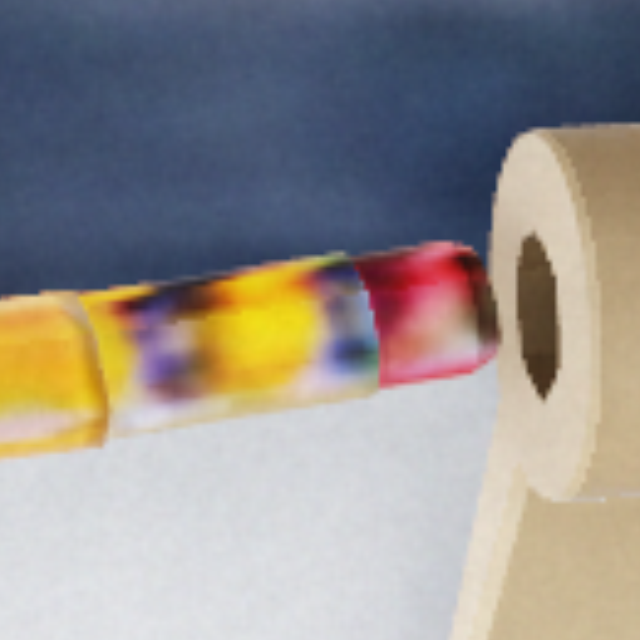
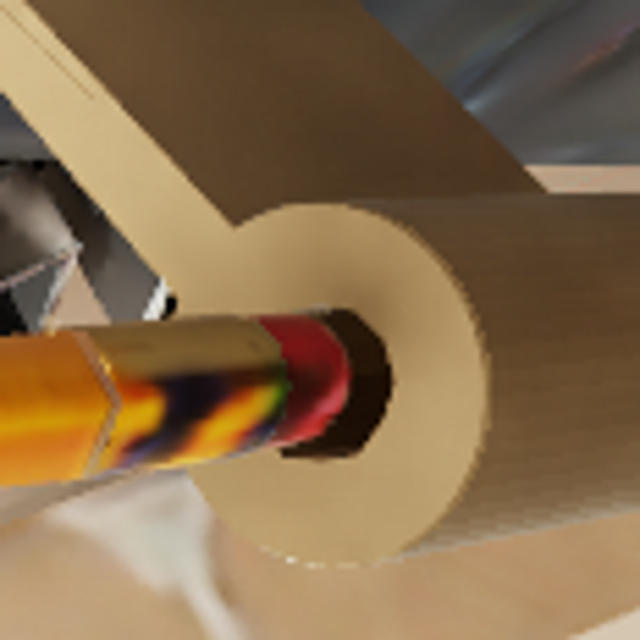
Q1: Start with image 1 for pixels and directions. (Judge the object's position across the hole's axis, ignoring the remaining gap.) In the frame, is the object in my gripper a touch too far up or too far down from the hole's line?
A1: up
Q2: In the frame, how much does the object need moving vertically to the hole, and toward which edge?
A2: 0.8 mm, toward the bottom edge
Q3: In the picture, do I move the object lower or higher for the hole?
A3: Move it lower in the picture.
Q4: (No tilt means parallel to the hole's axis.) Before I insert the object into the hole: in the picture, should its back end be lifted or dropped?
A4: Lifted
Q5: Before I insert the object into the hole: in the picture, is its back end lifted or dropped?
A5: Dropped
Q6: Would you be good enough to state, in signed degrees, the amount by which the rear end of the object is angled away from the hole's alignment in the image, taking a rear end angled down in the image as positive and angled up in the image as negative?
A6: +4.5°
